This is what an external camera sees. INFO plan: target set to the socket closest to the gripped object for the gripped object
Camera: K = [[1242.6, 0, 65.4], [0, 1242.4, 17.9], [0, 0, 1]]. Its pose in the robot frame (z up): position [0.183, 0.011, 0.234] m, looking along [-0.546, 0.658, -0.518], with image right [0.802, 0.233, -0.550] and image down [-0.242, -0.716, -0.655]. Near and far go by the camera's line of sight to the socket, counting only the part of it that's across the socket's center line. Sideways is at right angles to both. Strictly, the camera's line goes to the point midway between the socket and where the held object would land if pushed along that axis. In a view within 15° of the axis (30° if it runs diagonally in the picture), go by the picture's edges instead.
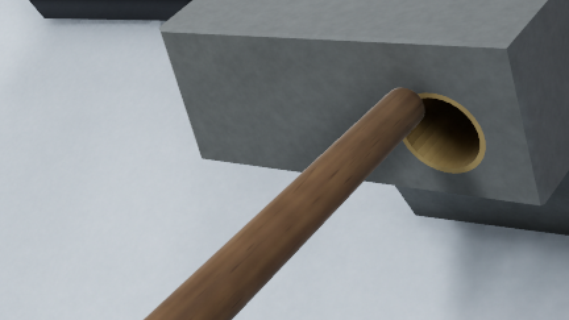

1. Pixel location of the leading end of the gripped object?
(408, 102)
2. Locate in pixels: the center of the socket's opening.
(440, 133)
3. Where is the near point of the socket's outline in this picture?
(461, 110)
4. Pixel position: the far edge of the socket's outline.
(420, 155)
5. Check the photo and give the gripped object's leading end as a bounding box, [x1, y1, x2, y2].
[389, 84, 428, 121]
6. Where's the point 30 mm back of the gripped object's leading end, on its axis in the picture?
(248, 261)
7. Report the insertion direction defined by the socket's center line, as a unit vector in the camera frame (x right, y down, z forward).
[0.63, -0.47, 0.62]
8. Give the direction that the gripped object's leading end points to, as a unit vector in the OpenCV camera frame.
[0.65, -0.43, 0.63]
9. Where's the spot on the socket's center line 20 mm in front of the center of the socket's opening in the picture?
(345, 244)
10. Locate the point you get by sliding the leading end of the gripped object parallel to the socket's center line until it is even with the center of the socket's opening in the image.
(414, 97)
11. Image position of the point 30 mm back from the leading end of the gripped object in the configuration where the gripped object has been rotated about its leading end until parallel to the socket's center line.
(252, 275)
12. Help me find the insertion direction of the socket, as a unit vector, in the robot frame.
[0.29, 0.89, -0.36]
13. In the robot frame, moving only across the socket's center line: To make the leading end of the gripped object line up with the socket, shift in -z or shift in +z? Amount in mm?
-z, 4.1 mm
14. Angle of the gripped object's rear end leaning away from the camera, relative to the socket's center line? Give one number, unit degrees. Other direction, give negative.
-2
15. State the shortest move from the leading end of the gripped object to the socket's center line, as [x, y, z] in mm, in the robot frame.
[1.2, -2.0, -4.1]
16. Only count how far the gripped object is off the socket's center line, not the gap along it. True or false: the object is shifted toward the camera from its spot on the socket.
True
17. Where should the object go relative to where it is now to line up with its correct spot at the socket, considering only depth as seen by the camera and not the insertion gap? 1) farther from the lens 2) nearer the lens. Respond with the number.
1
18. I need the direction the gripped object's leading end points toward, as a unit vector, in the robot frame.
[0.28, 0.87, -0.40]
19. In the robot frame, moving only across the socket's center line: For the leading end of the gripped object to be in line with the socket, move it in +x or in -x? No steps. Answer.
+x
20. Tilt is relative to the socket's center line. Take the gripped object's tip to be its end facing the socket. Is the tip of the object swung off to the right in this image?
Yes.
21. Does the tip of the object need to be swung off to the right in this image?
No.
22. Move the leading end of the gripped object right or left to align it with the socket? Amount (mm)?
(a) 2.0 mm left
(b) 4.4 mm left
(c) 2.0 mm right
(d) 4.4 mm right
d
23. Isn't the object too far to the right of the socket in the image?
No
